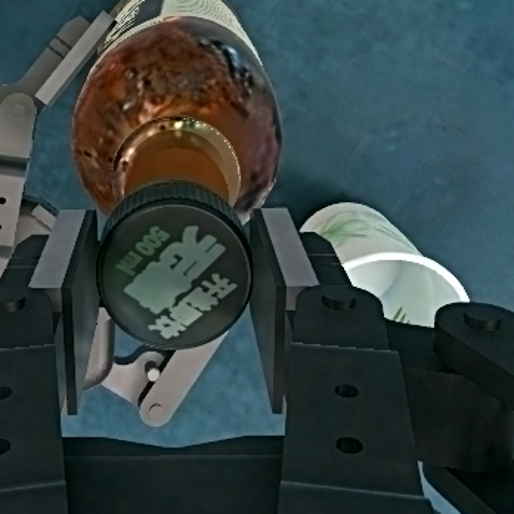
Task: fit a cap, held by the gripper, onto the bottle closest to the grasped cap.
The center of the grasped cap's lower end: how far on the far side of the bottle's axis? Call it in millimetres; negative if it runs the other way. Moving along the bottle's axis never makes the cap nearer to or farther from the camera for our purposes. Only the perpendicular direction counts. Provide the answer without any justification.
2.5
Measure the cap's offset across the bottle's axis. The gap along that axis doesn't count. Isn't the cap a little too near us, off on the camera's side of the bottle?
No
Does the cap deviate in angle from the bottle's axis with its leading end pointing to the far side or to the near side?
far side
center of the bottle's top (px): [176, 198]
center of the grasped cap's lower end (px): [173, 250]
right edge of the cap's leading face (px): [246, 256]
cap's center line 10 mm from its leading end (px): [173, 265]
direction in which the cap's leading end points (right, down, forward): [0.00, -0.16, 0.99]
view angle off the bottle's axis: 20°
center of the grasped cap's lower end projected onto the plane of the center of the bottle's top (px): [176, 208]
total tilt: 7°
